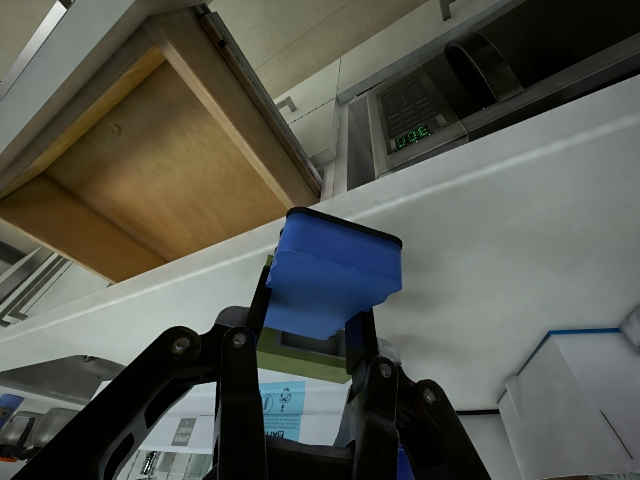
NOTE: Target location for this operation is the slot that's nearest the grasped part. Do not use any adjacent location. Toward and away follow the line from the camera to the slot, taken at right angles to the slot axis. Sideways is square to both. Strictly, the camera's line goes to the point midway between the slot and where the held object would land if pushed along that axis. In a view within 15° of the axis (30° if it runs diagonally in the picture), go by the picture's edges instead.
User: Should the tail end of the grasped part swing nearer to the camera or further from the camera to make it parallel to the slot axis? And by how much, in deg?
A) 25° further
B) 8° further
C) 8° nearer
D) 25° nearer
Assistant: B

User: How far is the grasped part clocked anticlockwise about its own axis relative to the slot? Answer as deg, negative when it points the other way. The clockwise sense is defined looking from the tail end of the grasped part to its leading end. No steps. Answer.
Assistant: -1

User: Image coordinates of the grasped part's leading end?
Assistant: (293,318)

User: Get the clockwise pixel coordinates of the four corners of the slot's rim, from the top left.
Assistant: (284,316), (347,330), (346,358), (278,344)

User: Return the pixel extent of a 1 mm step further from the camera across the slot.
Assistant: 1.2

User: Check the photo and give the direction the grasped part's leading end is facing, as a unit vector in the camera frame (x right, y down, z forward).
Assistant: [-0.29, 0.52, 0.81]

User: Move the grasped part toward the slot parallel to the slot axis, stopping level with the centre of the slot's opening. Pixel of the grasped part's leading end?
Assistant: (288,328)

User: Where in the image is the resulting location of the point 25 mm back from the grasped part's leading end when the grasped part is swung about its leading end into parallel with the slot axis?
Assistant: (301,301)
